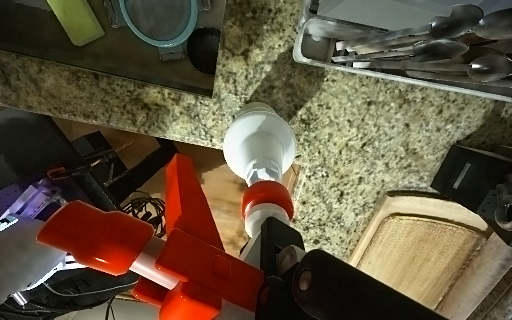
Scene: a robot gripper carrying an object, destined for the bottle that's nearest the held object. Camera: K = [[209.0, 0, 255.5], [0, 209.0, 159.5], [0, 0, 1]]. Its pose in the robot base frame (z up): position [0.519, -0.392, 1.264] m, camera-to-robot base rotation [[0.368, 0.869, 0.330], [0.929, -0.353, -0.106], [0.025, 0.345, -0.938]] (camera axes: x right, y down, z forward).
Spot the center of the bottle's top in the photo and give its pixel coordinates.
[264, 182]
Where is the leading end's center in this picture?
[266, 201]
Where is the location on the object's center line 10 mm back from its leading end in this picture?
[267, 210]
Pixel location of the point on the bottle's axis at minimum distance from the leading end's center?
[266, 195]
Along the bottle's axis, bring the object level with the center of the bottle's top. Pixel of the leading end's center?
[264, 187]
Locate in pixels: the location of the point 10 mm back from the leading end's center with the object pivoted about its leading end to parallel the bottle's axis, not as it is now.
[267, 209]
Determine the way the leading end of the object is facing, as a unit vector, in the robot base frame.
[-0.07, 0.04, -1.00]
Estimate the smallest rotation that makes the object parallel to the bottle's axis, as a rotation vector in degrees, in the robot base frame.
[-2, -4, 0]
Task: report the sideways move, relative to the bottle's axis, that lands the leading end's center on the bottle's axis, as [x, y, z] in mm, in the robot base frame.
[-4.4, 1.5, 0.0]
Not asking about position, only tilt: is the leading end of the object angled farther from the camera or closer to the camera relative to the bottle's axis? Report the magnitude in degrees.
closer, 4 deg
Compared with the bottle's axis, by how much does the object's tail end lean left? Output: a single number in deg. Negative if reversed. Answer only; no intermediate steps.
1
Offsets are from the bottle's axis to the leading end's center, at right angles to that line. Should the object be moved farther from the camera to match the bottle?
No
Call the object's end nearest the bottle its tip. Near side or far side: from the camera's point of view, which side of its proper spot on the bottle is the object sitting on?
Far side
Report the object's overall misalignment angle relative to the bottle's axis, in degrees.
4 deg
